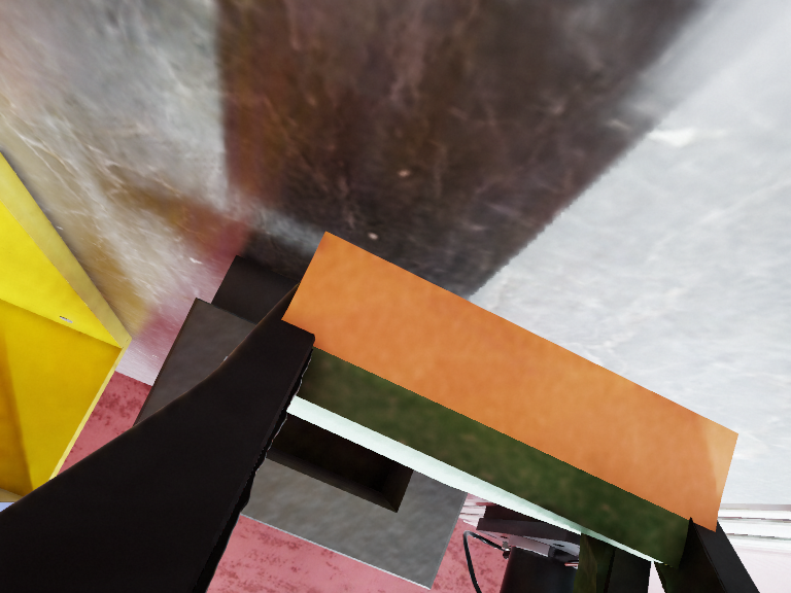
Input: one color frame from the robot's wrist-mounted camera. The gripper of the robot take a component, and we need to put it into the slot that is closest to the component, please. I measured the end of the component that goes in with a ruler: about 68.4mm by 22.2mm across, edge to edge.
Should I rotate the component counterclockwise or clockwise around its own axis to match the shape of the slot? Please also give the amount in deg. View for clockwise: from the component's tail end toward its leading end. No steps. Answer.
Counterclockwise, 1 degree
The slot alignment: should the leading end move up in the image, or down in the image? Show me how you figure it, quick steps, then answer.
Leading end at [364, 408], slot at [312, 435]
Gap along the axis ≈ 7.9 mm
Pushed straight in, it lands at [361, 406]
Its miss has a component of 28.0 px up in the image
Scale that way ≈ 3.15 px/mm
Offset = 28.0 / 3.15 = 8.9 mm
Final answer: Down
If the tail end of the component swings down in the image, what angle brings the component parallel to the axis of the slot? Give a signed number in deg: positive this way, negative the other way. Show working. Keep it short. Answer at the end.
Leading end at [364, 408]
50 mm back along its center line: [403, 408]
If it were straight, that would be at [393, 424]
The difference has a component of 15.4 px up in the image
At about 4.32 px/mm, that's 15.4 / 4.32 = 3.6 mm
Its tail end leans asin(3.6 / 50) = 4° that way, so its leading end points down in the image
Final answer: 4
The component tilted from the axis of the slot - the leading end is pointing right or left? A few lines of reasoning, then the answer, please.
Leading end at [364, 408]
50 mm back along its center line: [403, 408]
If it were straight, that would be at [393, 424]
The difference has a component of 9.6 px right
At about 4.19 px/mm, that's 9.6 / 4.19 = 2.3 mm
Its tail end leans asin(2.3 / 50) = 3° that way, so its leading end points left
Final answer: Left
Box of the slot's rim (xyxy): [190, 355, 425, 512]
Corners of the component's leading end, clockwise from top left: [279, 330], [473, 419], [447, 484], [247, 396]
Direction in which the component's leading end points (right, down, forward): [-0.23, 0.17, 0.96]
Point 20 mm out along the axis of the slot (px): [315, 443]
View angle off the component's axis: 10 degrees
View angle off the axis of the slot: 7 degrees
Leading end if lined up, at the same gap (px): [313, 438]
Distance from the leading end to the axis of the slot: 18.1 mm
